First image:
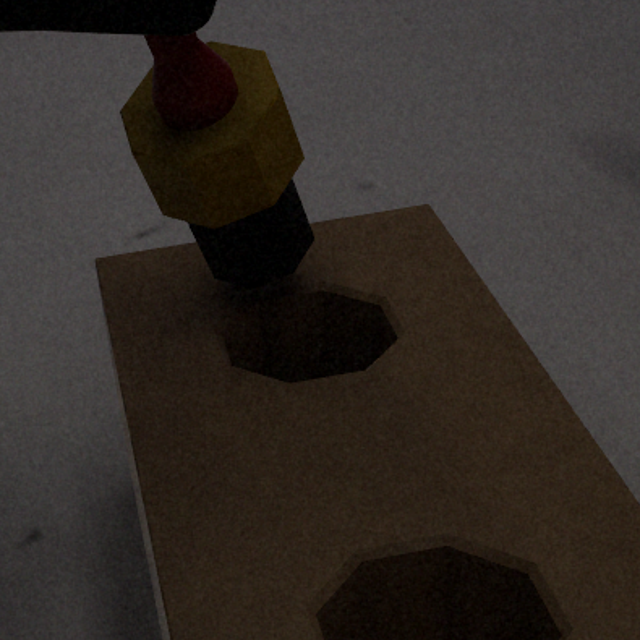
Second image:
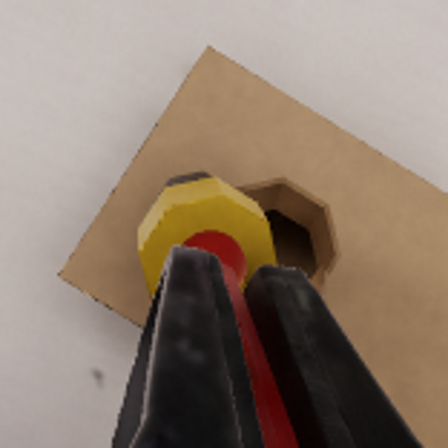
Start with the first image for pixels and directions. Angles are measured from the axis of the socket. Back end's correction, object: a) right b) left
a

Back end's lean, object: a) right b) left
b

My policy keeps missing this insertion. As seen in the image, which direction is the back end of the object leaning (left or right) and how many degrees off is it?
Left, 12 degrees

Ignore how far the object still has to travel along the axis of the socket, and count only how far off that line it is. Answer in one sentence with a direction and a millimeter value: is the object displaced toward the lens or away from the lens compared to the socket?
It is displaced 14.9 mm away from the lens.

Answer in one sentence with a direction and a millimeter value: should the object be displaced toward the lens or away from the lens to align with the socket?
It should be displaced 14.9 mm toward the lens.

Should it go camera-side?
Yes.

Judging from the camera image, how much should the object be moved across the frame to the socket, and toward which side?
6.1 mm toward the right

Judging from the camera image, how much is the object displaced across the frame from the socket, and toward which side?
6.1 mm toward the left

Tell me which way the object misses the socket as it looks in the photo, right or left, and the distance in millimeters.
Left, 6.1 millimeters

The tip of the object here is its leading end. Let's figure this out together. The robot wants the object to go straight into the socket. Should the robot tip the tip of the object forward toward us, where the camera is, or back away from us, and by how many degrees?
Forward toward us, 21 degrees.

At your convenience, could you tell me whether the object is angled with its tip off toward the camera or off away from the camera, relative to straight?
Away
